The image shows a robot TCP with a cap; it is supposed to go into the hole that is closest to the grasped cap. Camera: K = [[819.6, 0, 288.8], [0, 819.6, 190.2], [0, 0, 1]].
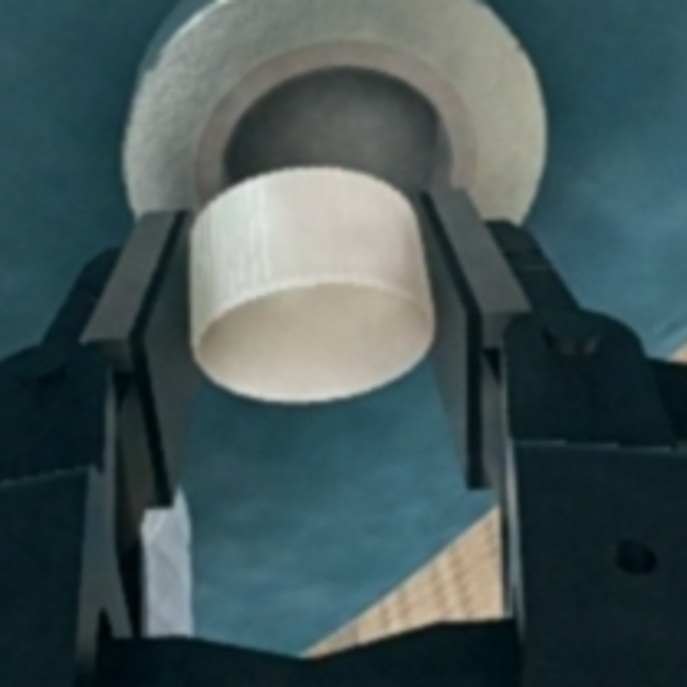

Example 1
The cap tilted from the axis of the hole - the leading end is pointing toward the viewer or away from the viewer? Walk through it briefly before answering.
Leading end at (303, 241)
10 mm back along its center line: (310, 301)
If it were straight, that would be at (309, 285)
The difference has a component of 18.1 px away from the viewer
At about 5.82 px/mm, that's 18.1 / 5.82 = 3.1 mm
Its tail end leans asin(3.1 / 10) = 18° that way, so its leading end points toward the viewer
=> Toward
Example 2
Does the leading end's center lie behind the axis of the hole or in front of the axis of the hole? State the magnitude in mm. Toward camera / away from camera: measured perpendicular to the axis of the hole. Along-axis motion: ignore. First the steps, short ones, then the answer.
Leading end at (303, 241), hole at (337, 174)
Gap along the axis ≈ 13.7 mm
Pushed straight in, it lands at (295, 190)
Its miss has a component of 8.6 px away from the viewer
Scale that way ≈ 5.42 px/mm
Offset = 8.6 / 5.42 = 1.6 mm
=> Behind, 1.6 mm
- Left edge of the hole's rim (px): (223, 196)
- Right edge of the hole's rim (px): (452, 152)
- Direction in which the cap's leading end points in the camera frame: [-0.08, -0.77, 0.64]
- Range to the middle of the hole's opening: 12.8 cm
